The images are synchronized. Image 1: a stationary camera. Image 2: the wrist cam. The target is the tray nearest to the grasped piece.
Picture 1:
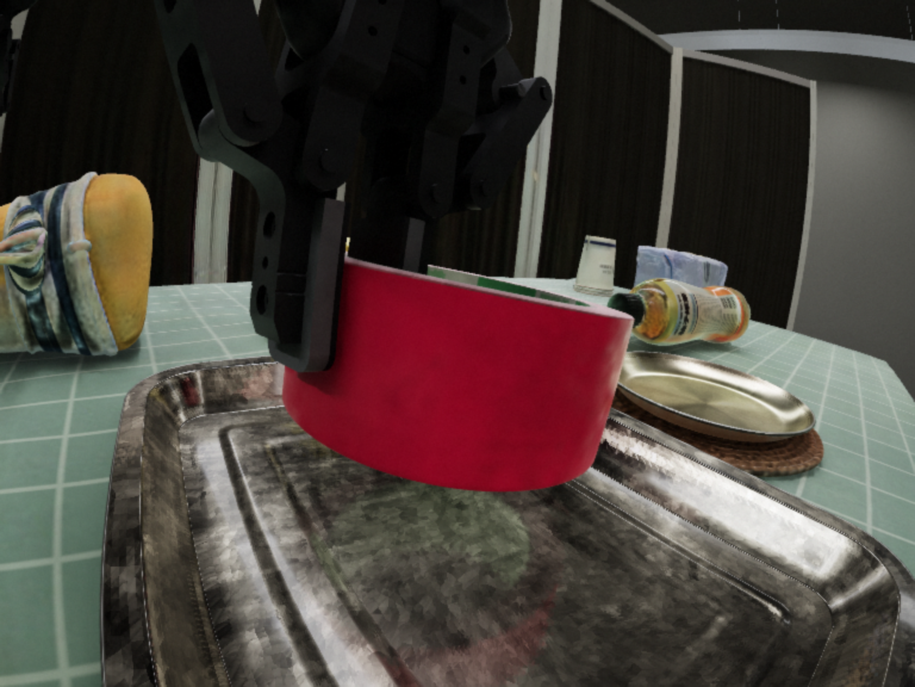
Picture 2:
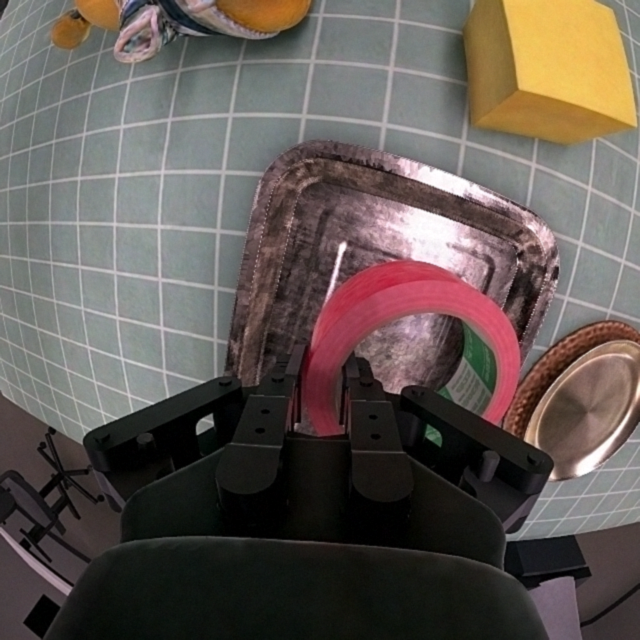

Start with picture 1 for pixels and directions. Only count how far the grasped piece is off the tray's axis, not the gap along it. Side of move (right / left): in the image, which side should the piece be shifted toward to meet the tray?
Right
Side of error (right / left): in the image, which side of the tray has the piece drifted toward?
Left
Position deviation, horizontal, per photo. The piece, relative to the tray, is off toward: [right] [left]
Left
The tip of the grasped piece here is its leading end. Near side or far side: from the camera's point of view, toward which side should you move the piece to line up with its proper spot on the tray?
Near side
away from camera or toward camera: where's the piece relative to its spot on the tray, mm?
away from camera, 28.5 mm
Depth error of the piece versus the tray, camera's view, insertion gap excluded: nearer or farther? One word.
farther
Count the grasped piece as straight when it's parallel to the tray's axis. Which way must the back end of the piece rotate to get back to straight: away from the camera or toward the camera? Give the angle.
Toward the camera, 4°
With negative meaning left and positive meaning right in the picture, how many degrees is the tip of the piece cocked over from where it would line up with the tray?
-5°
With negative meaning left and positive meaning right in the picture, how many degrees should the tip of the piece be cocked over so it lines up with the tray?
5°
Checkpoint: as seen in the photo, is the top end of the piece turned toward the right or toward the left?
right
